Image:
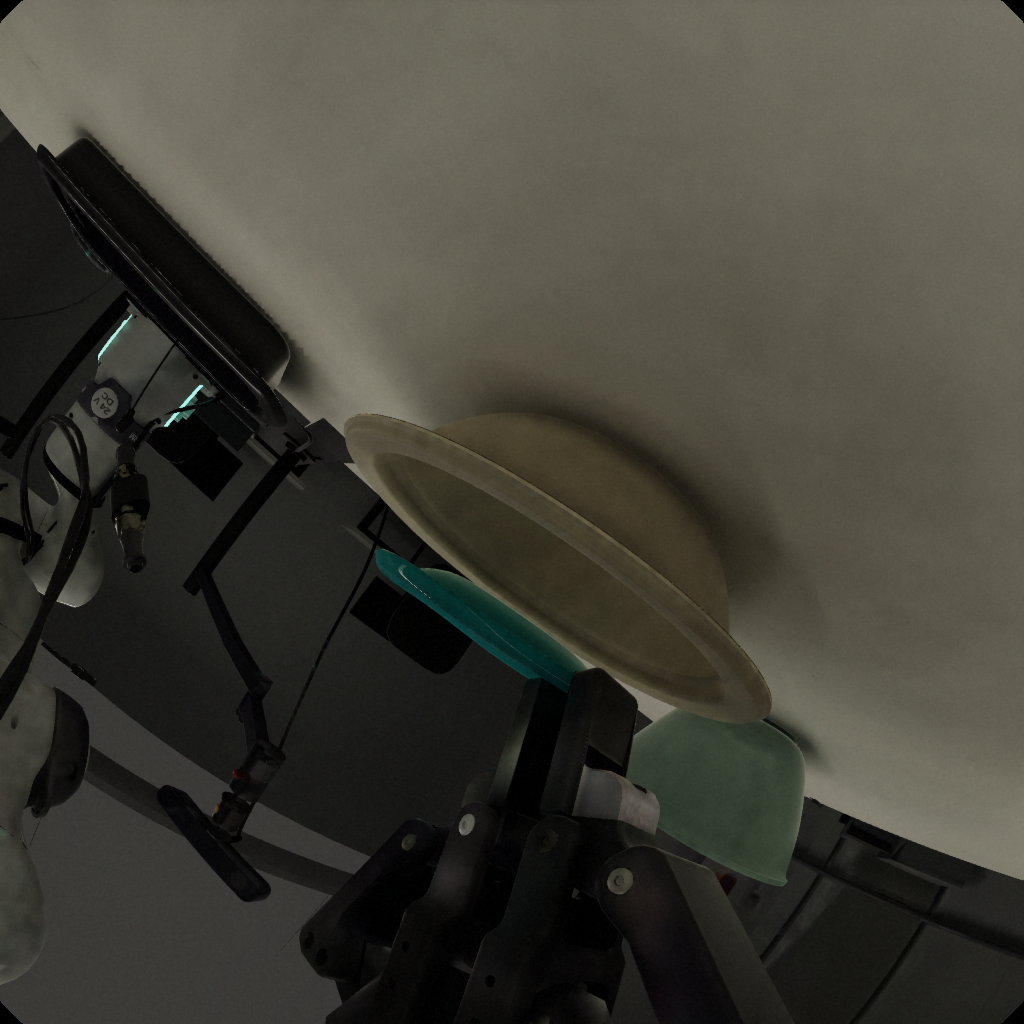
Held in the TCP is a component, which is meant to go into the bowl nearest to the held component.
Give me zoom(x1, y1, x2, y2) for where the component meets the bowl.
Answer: zoom(280, 210, 910, 840)
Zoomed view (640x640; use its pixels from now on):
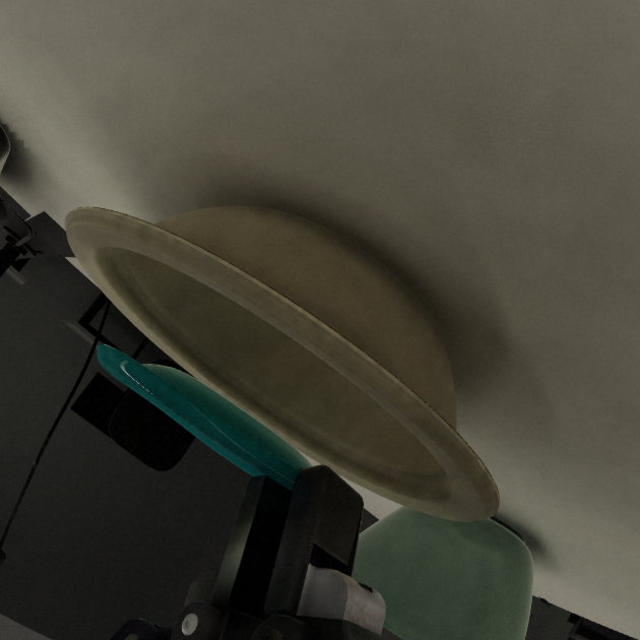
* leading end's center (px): (240, 418)
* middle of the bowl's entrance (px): (256, 390)
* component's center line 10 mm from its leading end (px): (223, 442)
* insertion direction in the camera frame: [0.58, -0.77, 0.27]
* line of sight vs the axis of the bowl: 81 degrees
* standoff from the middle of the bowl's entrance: 9.3 mm
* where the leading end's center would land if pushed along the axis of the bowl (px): (256, 395)
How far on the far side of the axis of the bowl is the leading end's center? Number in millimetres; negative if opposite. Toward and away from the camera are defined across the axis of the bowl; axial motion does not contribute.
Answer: 7.9
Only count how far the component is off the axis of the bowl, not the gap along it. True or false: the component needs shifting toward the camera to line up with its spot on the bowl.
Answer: True
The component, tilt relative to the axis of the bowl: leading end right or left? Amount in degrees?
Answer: 0 degrees
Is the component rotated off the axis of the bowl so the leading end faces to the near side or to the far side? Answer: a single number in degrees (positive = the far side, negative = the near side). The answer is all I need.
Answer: 0
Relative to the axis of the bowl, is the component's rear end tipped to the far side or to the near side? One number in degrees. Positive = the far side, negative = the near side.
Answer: 0
